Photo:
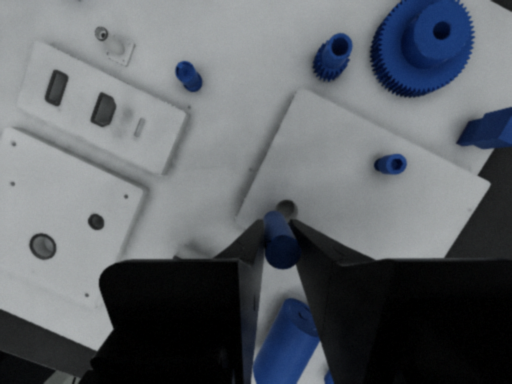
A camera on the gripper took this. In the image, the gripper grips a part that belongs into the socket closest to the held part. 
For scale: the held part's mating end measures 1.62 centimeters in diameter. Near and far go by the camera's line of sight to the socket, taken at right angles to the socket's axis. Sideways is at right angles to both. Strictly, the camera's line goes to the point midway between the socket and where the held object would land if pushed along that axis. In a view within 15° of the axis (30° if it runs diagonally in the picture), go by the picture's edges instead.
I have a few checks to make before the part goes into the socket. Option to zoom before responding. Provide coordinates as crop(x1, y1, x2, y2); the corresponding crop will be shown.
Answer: crop(220, 170, 320, 270)
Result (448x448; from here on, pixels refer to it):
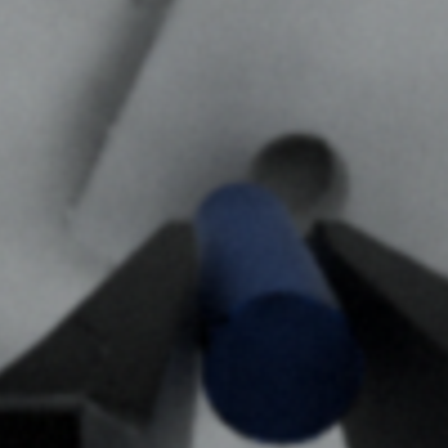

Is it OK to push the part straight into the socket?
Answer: No. Move the part 11.2 mm to the right and 2.4 mm toward the viewer. Then guide it straight in.

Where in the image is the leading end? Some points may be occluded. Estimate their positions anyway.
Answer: [241, 229]

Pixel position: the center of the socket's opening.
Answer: [297, 185]

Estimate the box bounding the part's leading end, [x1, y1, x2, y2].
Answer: [191, 181, 291, 278]

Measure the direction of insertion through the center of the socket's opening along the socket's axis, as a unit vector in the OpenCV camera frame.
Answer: [0.02, -0.11, 0.99]

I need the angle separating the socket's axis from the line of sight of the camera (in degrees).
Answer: 15

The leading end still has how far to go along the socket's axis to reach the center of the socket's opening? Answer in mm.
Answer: Unclear at this size: roughly 0 to 13 mm. A closer look would settle it.

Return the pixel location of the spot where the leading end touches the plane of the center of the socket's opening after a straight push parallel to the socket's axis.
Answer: [240, 226]

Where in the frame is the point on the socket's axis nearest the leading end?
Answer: [299, 188]
